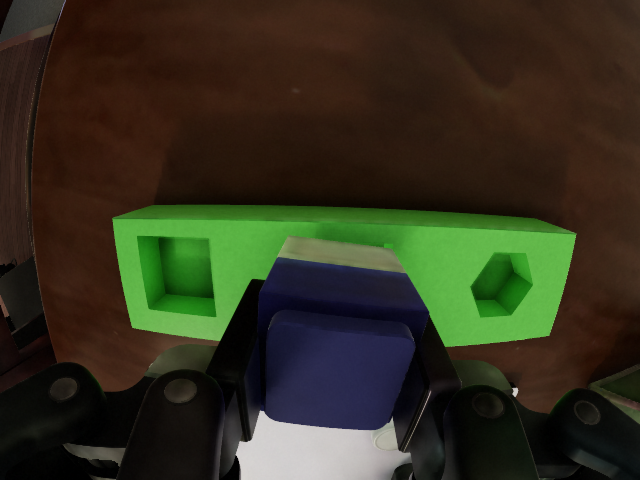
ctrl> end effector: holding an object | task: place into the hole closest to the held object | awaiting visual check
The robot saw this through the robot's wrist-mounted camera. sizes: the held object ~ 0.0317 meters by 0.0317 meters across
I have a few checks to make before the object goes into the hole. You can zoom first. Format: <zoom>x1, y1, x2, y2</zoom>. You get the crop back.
<zoom>180, 90, 520, 430</zoom>
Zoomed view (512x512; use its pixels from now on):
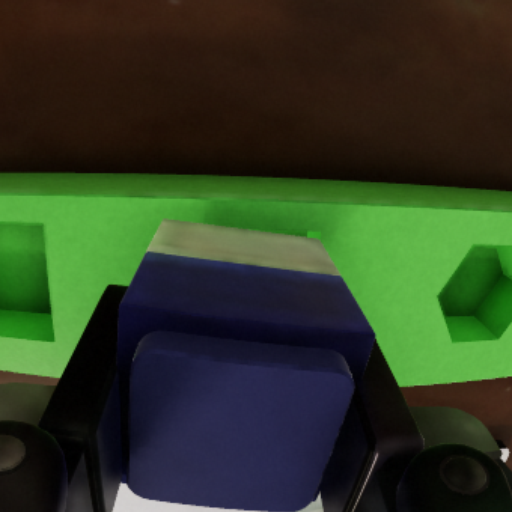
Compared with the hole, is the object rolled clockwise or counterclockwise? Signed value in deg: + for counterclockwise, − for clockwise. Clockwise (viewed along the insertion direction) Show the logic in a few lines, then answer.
Across its leading end, its midline runs from (155, 290) to (304, 308)
Matched to the hole, that would run from (155, 297) to (305, 302)
So it's rolled about 6° clockwise
Answer: -6
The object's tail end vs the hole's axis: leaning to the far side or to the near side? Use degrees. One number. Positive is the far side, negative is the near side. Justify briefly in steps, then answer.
Leading end at (231, 300)
30 mm back along its center line: (231, 384)
If it were straight, that would be at (233, 381)
The difference has a component of 3.6 px to the far side
At about 5.39 px/mm, that's 3.6 / 5.39 = 0.7 mm
Its tail end leans asin(0.7 / 30) = 1° that way, so its leading end points to the near side
Answer: 1
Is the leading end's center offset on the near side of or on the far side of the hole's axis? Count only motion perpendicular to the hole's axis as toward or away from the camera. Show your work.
Leading end at (231, 300), hole at (247, 295)
Gap along the axis ≈ 19.2 mm
Pushed straight in, it lands at (229, 268)
Its miss has a component of 27.9 px to the near side
Scale that way ≈ 3.69 px/mm
Offset = 27.9 / 3.69 = 7.6 mm
Answer: near side
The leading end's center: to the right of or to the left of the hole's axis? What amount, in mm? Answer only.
left, 3.9 mm
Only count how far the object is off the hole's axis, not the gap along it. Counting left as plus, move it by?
-3.9 mm
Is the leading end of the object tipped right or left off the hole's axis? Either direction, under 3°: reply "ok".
ok
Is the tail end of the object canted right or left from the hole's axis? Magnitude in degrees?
left, 1°
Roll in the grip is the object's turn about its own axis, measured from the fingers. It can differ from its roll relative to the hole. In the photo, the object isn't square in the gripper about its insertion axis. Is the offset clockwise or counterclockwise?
Clockwise
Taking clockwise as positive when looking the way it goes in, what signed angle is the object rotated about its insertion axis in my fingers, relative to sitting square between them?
3°
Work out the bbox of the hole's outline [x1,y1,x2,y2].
[179, 227, 321, 354]
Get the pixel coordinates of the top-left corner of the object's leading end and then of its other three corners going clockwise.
(162, 217), (319, 238), (290, 370), (150, 353)
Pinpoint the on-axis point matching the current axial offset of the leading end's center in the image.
(251, 330)
